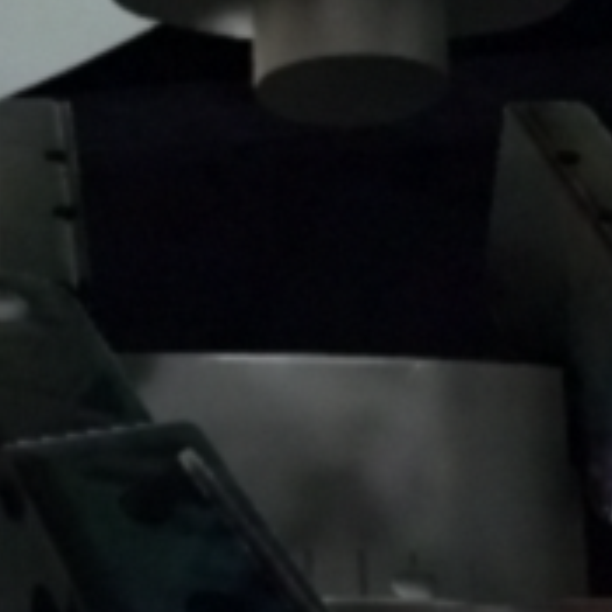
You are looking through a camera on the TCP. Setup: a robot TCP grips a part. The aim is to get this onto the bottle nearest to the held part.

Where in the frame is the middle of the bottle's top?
[351, 91]
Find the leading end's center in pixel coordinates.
[299, 372]
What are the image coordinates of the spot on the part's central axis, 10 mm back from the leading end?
[302, 487]
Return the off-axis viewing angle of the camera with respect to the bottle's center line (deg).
68
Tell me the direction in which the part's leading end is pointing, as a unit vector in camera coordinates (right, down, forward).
[0.02, -0.96, 0.26]
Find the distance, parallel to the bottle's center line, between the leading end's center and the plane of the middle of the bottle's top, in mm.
26.9 mm
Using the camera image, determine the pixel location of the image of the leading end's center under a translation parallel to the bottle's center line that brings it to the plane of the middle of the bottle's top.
[289, 93]
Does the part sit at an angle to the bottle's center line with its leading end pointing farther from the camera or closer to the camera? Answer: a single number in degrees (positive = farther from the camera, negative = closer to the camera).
-7
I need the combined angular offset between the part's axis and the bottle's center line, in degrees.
7
